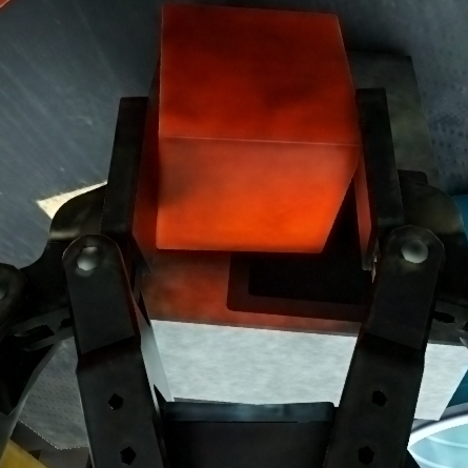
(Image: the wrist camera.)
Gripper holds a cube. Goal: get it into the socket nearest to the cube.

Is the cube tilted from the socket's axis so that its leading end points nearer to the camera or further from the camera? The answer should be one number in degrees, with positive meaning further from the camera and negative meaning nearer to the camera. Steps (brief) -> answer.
If it were straight, the cube would be seen about 46° from end-on
It's seen about 38° from end-on
Its back end leans 46 - 38 = 8° nearer to the camera, so its leading end points further from the camera
So: 8
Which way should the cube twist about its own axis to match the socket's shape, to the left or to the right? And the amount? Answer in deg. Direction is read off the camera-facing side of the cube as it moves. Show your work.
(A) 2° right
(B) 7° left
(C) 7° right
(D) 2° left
Across its leading end, its midline runs from x=157, y=183 to x=312, y=189
Matched to the socket, that would run from x=158, y=175 to x=312, y=197
So it's rolled about 7° to the right
So: B
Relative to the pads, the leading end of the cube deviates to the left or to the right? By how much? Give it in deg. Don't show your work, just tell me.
Left, 11°
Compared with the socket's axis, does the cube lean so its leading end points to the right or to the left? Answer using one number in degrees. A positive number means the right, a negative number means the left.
-6
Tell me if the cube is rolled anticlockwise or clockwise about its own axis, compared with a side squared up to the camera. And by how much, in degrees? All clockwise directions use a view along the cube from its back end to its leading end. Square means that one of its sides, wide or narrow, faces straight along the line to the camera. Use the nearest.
Anticlockwise, 11°
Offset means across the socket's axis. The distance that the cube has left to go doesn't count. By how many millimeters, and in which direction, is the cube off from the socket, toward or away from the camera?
4.6 mm away from the camera
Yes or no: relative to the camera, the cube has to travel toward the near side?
Yes
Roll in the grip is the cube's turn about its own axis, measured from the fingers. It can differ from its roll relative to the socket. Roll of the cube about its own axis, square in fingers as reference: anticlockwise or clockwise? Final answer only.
Anticlockwise
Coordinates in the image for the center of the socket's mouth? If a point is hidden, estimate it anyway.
x=336, y=233
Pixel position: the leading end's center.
x=236, y=186
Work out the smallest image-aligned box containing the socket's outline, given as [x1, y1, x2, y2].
[246, 169, 435, 311]
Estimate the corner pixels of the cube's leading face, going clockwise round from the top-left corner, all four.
x=159, y=125, x=303, y=132, x=322, y=255, x=154, y=251
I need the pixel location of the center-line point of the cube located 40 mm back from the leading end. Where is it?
x=255, y=89
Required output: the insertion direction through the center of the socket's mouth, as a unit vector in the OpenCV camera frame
[-0.05, 0.72, 0.69]
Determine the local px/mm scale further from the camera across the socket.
2.5
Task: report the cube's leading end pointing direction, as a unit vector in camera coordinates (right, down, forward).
[-0.13, 0.62, 0.78]
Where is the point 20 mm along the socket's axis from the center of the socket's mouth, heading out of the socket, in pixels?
x=347, y=185
